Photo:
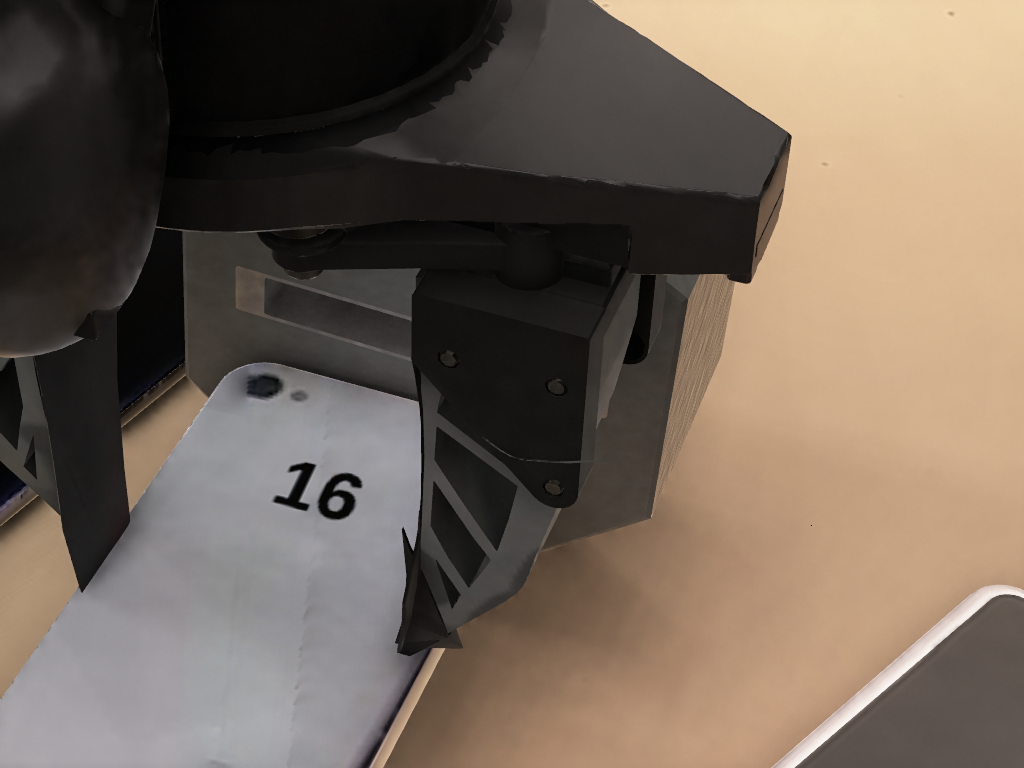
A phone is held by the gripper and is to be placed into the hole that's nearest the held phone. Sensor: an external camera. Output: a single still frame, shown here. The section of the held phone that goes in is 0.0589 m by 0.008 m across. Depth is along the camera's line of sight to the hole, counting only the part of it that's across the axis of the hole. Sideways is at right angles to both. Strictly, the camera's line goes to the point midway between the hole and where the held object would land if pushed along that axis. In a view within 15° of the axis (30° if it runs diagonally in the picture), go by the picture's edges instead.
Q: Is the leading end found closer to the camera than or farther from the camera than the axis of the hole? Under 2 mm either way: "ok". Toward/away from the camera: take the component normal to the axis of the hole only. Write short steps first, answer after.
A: Leading end at [389, 408], hole at [419, 342]
Gap along the axis ≈ 2.4 mm
Pushed straight in, it lands at [394, 399]
Its miss has a component of 62.6 px farther from the camera
Scale that way ≈ 3.84 px/mm
Offset = 62.6 / 3.84 = 16.3 mm
So: Farther
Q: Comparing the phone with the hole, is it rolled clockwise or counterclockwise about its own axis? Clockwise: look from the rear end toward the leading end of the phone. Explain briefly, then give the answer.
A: Across its leading end, its midline runs from [260, 372] to [522, 444]
Matched to the hole, that would run from [260, 367] to [521, 449]
So it's rolled about 3° counterclockwise
So: Counterclockwise
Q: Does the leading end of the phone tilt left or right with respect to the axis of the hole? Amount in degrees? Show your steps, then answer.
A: Leading end at [389, 408]
50 mm back along its center line: [276, 597]
If it were straight, that would be at [279, 599]
The difference has a component of 3.9 px left
At about 6.01 px/mm, that's 3.9 / 6.01 = 0.6 mm
Its rear end leans asin(0.6 / 50) = 1° that way, so its leading end points right
So: Right, 1°
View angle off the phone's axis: 47°
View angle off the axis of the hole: 46°
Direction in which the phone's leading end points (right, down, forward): [0.34, -0.62, 0.71]
